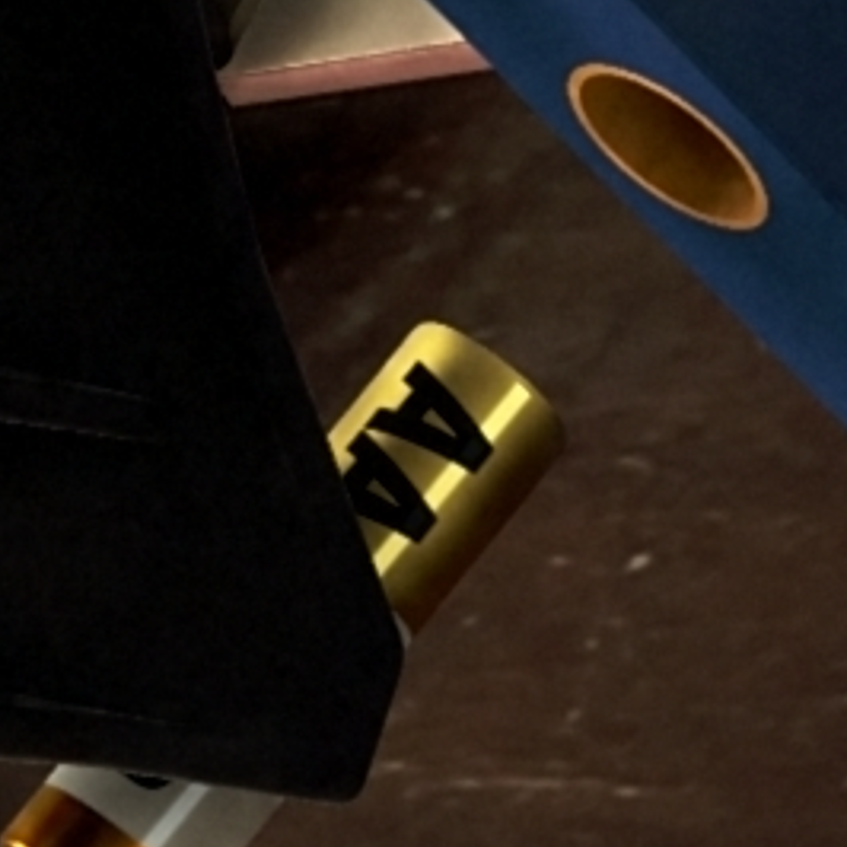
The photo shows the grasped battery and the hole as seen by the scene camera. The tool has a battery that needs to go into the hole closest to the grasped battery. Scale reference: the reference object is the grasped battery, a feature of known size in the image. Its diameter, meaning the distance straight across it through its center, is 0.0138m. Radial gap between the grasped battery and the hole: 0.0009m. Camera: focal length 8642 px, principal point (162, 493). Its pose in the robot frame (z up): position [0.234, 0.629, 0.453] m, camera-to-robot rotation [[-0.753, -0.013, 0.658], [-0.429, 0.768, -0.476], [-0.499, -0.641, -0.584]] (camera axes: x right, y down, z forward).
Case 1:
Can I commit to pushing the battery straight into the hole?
No. Tilt the battery's rear end 7.0 deg toward the viewer, pivoting on its leading end. Move the battery 3 mm away from the viewer. Then slide it straight in.
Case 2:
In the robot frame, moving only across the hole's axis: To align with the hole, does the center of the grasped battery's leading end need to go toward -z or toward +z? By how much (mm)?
-z, 2 mm
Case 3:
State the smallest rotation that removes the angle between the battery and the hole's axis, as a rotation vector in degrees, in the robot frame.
[3, -1, 6]
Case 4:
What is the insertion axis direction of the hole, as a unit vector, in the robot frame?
[-0.22, -0.98, 0.00]
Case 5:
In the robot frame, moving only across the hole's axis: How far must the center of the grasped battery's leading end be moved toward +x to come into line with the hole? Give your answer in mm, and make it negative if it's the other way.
3
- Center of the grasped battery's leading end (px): (496, 381)
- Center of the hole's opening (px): (667, 147)
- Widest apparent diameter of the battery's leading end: 193 px
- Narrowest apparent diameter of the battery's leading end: 45 px
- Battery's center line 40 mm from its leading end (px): (148, 810)
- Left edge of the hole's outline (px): (582, 81)
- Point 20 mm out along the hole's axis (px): (509, 351)
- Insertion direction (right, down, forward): [0.59, -0.75, 0.32]
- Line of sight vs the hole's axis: 67.6 deg
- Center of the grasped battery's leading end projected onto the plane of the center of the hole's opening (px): (684, 138)
